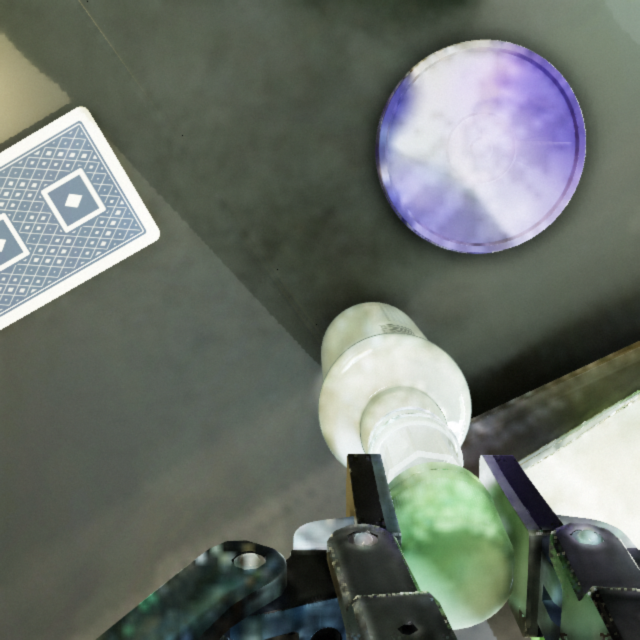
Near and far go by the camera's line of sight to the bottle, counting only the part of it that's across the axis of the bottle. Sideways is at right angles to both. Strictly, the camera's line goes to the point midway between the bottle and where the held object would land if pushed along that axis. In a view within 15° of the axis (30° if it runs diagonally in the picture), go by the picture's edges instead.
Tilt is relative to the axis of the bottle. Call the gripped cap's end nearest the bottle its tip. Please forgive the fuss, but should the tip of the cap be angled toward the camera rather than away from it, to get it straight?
No
